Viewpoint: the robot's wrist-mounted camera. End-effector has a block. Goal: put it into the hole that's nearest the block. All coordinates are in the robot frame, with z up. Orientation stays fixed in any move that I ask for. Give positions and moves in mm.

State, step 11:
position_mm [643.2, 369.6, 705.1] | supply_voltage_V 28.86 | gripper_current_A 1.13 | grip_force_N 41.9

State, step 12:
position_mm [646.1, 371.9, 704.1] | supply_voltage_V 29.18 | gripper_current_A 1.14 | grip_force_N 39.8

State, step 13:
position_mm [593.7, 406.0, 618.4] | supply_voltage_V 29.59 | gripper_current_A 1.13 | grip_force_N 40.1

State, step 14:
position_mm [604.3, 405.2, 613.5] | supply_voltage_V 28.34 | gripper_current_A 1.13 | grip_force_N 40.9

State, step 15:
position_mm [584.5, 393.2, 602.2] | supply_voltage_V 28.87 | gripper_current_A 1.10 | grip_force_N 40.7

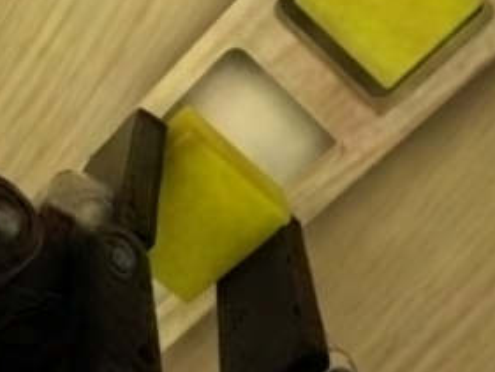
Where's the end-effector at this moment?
[584.5, 393.2, 602.2]
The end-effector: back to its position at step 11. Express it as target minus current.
[58.7, -23.6, 102.9]
